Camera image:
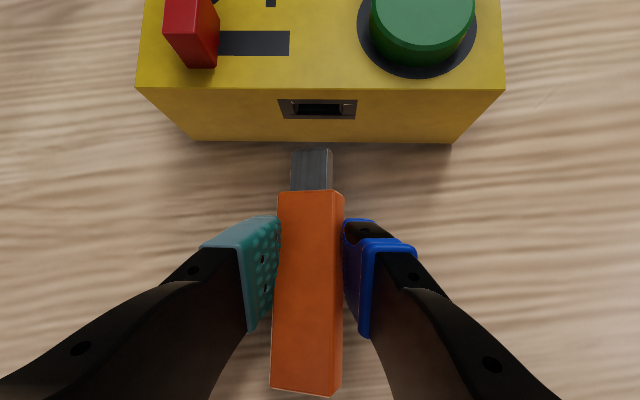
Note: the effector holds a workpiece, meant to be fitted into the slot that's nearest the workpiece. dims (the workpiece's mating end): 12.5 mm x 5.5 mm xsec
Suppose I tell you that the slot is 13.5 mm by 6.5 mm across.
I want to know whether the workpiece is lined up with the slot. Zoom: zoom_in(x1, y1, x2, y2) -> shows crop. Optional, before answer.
zoom_in(160, 80, 380, 300)
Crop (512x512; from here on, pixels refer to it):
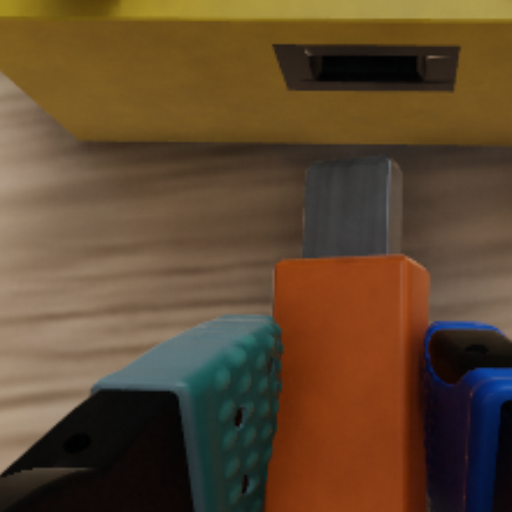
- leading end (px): (354, 161)
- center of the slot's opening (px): (368, 69)
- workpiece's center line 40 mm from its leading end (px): (345, 457)
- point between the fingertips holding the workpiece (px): (358, 354)
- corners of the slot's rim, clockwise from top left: (311, 56), (422, 57), (421, 81), (317, 80)
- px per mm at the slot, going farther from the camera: 3.1

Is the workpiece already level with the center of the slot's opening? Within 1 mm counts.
no
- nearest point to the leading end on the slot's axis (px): (366, 152)
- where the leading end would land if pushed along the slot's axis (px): (356, 81)

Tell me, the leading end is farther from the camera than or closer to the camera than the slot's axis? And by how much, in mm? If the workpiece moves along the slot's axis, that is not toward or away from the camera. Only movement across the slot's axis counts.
farther, 4.1 mm

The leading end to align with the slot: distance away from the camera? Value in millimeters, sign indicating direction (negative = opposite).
-4.1

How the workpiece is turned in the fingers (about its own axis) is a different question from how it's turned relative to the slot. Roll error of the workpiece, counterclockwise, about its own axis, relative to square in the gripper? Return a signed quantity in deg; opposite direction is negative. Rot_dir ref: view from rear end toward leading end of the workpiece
18

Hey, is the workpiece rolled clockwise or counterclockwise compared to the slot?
counterclockwise

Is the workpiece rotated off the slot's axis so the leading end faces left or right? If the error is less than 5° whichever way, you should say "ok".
ok

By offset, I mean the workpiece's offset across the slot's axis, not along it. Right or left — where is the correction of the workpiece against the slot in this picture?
Right

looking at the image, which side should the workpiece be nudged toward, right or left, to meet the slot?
right

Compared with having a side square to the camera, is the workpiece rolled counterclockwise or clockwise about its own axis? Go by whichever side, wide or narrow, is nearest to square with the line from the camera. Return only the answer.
counterclockwise

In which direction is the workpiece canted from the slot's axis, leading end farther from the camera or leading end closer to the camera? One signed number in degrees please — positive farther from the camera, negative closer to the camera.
-1
